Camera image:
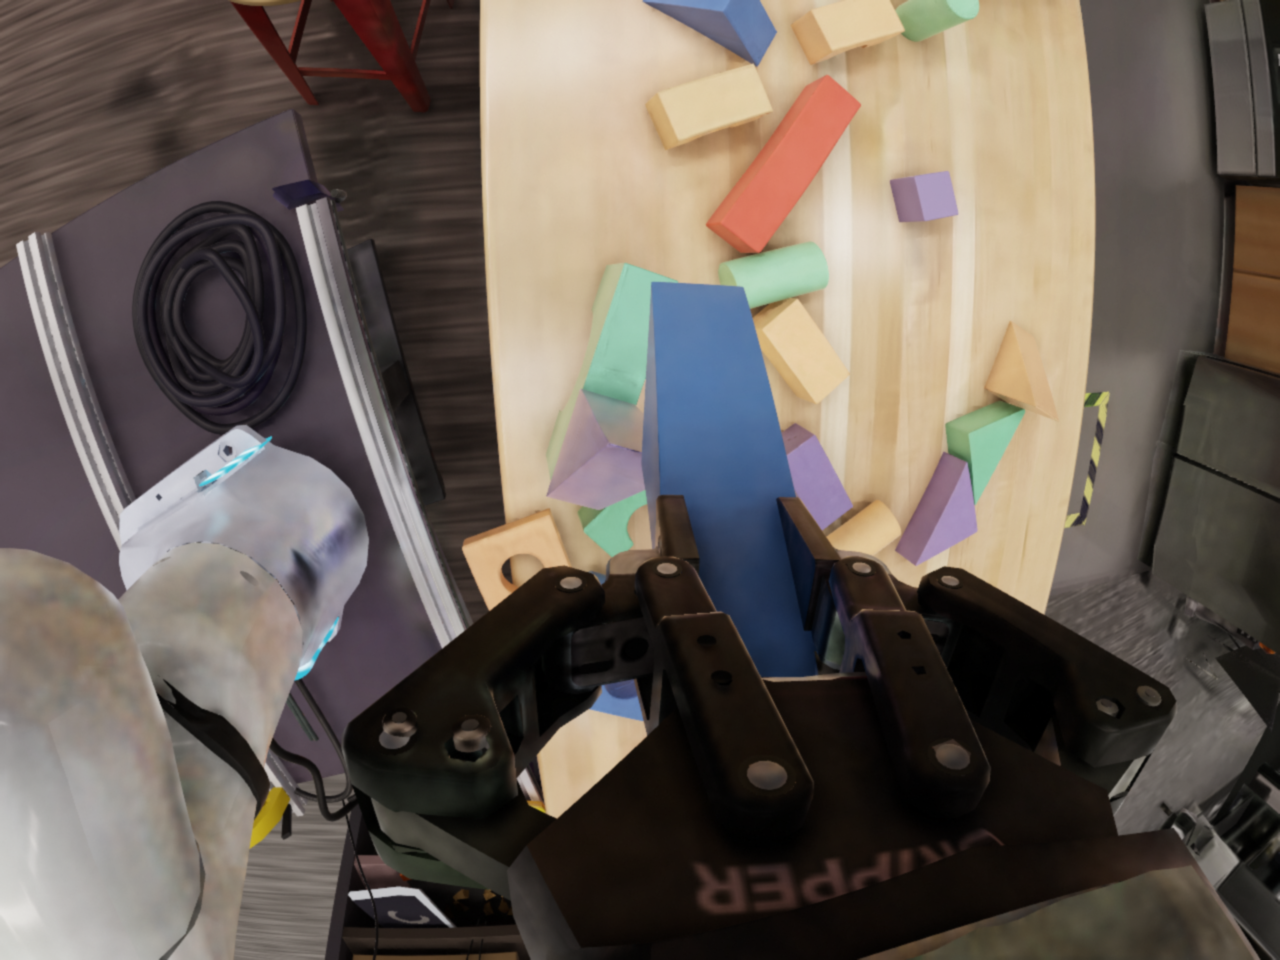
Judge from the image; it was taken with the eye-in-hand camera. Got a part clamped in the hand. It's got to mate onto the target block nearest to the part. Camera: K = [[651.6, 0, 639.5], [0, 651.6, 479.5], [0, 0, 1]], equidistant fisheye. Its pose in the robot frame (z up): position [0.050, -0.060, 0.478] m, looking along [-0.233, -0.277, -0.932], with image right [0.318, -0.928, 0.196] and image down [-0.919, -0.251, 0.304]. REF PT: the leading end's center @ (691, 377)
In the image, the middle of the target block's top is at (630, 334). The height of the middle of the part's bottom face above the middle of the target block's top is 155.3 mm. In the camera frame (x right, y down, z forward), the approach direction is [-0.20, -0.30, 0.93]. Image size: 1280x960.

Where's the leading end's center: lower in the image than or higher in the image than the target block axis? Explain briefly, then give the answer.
Leading end at (691, 377), target block at (630, 334)
Gap along the axis ≈ 155.3 mm
Pushed straight on, it lands at (623, 339)
Its miss has a component of 4.2 px down in the image
Scale that way ≈ 1.57 px/mm
Offset = 4.2 / 1.57 = 2.7 mm
Answer: lower

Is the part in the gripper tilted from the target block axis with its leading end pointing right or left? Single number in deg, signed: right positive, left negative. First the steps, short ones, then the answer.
Leading end at (691, 377)
50 mm back along its center line: (708, 408)
If it were straight, that would be at (732, 401)
The difference has a component of 22.6 px left
At about 2.9 px/mm, that's 22.6 / 2.9 = 7.8 mm
Its tail end leans asin(7.8 / 50) = 9° that way, so its leading end points right
Answer: 9

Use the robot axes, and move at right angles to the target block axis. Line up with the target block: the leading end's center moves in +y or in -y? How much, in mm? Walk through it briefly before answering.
Move right ≈ 4.4 mm, along [0.32, -0.95, 0.00]
Move down in the image ≈ -2.7 mm, along [-0.95, -0.32, 0.00]
y: 4.4 × -0.95 + -2.7 × -0.32 = -3.3 mm
Answer: -y, 3.3 mm

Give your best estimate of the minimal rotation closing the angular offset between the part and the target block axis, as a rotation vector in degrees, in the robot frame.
[8, 6, 0]

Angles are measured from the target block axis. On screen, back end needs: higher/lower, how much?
Higher, 3°

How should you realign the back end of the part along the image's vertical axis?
Tilt it up

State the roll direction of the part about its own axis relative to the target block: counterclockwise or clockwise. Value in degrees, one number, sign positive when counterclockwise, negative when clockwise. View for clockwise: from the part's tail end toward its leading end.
16

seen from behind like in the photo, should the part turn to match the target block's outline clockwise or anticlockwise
clockwise
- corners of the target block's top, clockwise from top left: (624, 261), (679, 281), (636, 406), (582, 389)
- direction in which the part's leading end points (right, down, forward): [-0.04, -0.36, 0.93]
